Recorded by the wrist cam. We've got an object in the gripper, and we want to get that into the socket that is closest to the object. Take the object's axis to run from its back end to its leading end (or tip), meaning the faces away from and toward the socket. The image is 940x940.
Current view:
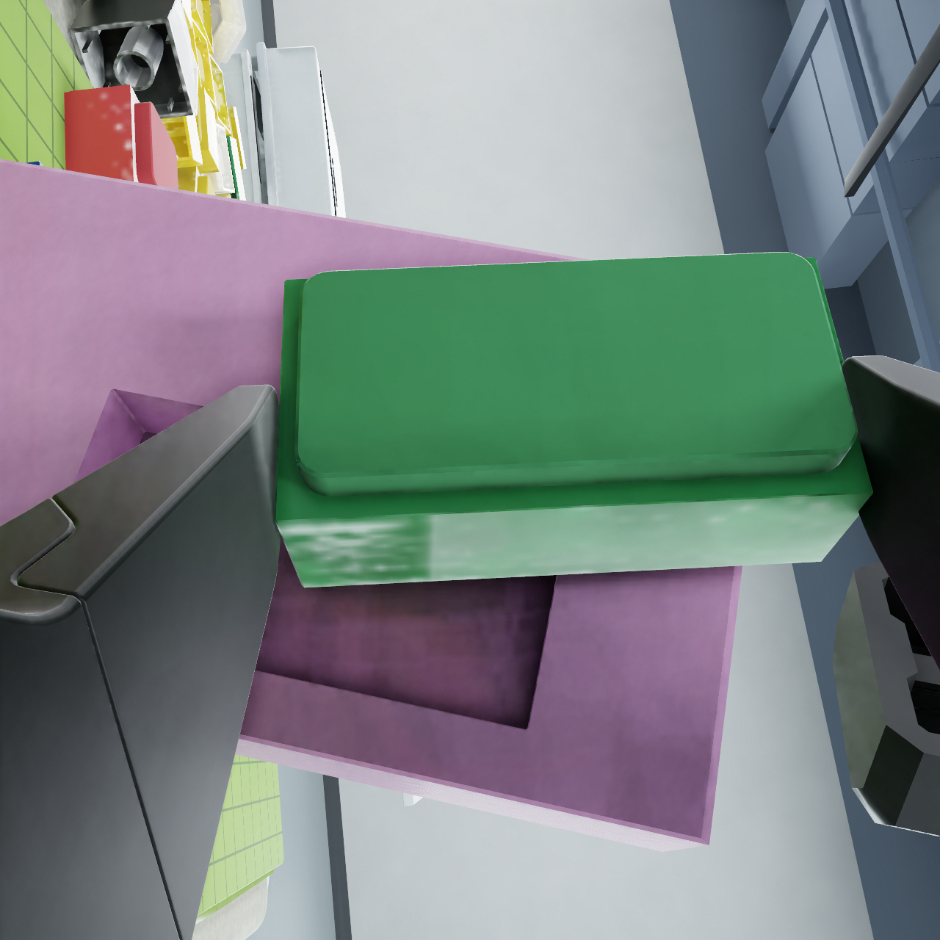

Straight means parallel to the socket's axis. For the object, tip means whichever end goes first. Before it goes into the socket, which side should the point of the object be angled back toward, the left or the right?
It should be angled back toward the right.

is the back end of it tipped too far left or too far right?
right

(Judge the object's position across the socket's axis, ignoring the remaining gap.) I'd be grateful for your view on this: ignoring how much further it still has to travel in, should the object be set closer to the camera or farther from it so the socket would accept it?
closer

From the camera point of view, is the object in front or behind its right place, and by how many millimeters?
Behind, 5 mm

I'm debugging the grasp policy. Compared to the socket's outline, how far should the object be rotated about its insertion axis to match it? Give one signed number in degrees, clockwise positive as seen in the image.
15.4°

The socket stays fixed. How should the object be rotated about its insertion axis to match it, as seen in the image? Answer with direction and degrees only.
clockwise 15.4 degrees

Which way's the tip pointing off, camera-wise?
Toward the camera.

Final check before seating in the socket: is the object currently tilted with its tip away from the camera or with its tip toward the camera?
It is tilted with its tip 5.2° toward the camera.

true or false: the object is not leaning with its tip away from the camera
true

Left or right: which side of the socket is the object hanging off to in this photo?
right

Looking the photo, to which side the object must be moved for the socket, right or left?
Left

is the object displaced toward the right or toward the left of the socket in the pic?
toward the right
